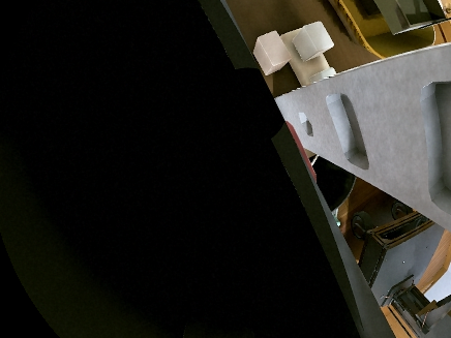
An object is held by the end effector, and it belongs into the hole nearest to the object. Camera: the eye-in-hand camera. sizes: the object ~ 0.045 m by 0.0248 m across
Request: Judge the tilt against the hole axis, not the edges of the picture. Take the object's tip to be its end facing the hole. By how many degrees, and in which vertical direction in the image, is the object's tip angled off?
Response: 1.6° up
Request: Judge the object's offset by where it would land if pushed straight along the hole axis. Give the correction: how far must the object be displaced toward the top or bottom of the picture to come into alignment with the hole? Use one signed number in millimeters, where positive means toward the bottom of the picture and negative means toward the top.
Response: +3 mm
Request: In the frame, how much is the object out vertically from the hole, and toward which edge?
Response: 3 mm, toward the top edge
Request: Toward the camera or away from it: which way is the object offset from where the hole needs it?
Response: Away
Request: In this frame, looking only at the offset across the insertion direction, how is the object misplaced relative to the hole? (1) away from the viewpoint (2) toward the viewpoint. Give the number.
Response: 1
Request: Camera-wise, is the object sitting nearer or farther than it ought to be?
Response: farther
